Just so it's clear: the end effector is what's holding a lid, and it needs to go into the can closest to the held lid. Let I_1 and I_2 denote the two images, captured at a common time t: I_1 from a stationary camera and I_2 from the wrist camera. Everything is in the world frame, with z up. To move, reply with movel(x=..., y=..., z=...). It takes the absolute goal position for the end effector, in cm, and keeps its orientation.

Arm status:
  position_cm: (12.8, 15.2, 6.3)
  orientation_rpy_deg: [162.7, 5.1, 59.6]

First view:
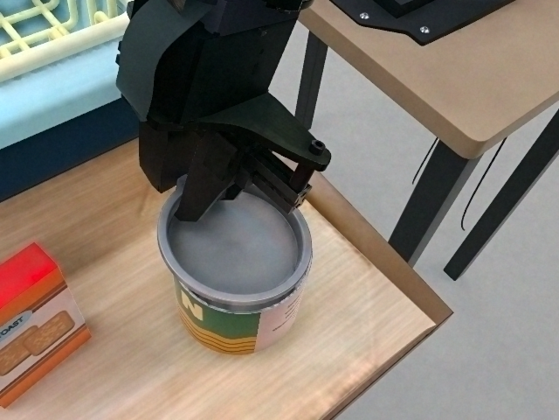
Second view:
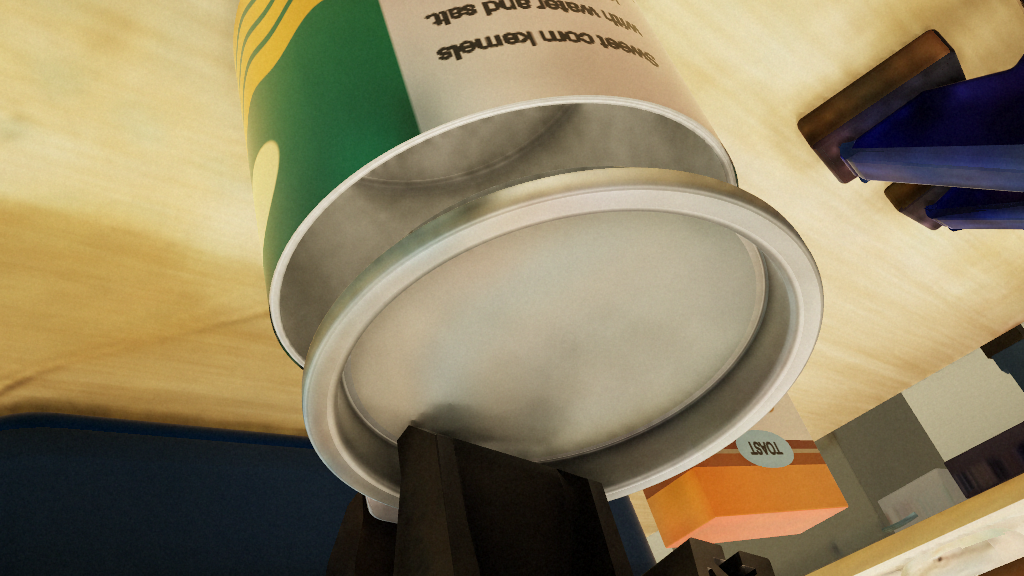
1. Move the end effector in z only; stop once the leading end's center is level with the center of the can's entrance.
movel(x=12.8, y=15.2, z=5.5)
